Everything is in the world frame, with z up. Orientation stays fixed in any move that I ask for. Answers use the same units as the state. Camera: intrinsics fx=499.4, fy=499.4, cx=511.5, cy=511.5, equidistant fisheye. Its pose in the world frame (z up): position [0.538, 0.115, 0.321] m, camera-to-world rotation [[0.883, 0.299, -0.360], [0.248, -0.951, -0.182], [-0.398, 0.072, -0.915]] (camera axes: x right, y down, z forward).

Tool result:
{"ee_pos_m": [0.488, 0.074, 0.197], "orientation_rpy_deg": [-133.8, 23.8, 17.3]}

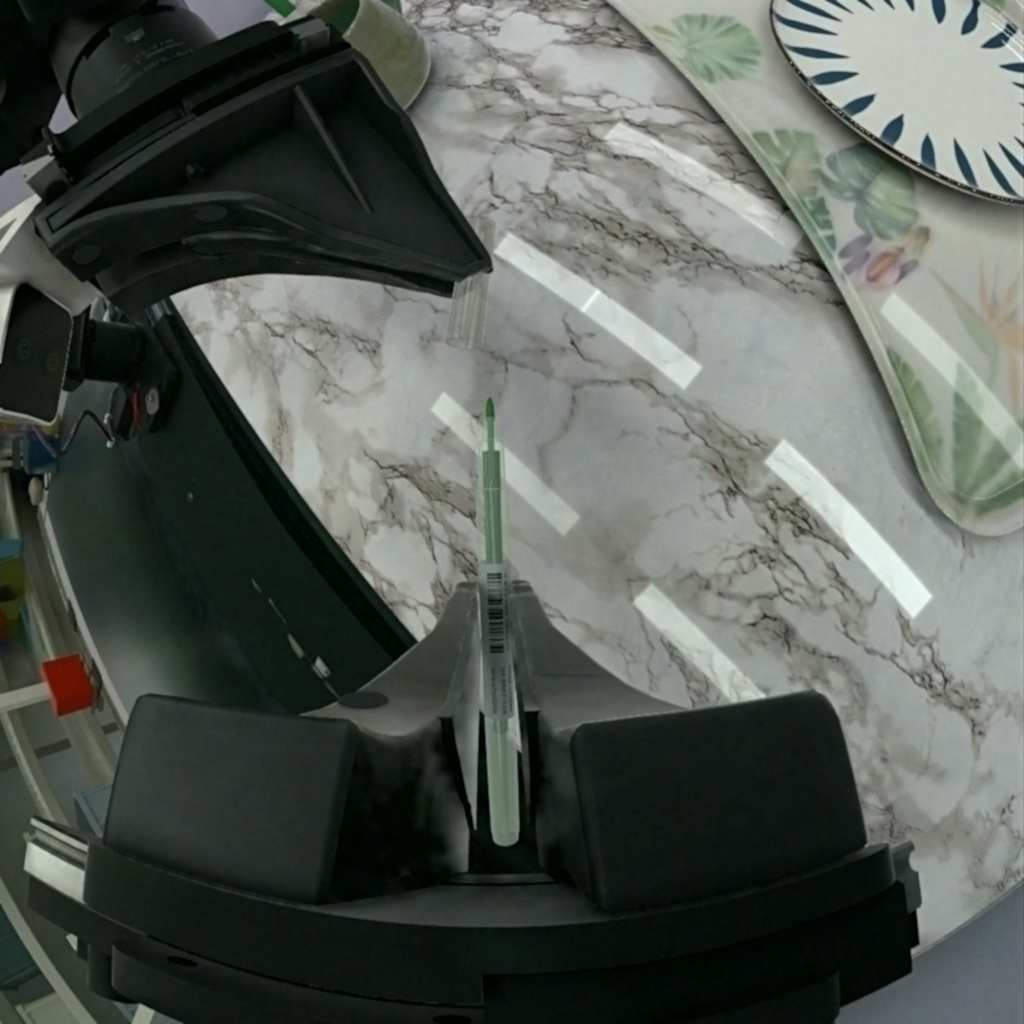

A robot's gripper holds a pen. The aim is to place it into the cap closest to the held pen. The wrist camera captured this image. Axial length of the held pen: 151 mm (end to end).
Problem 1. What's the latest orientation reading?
[-133.8, 23.8, 17.3]
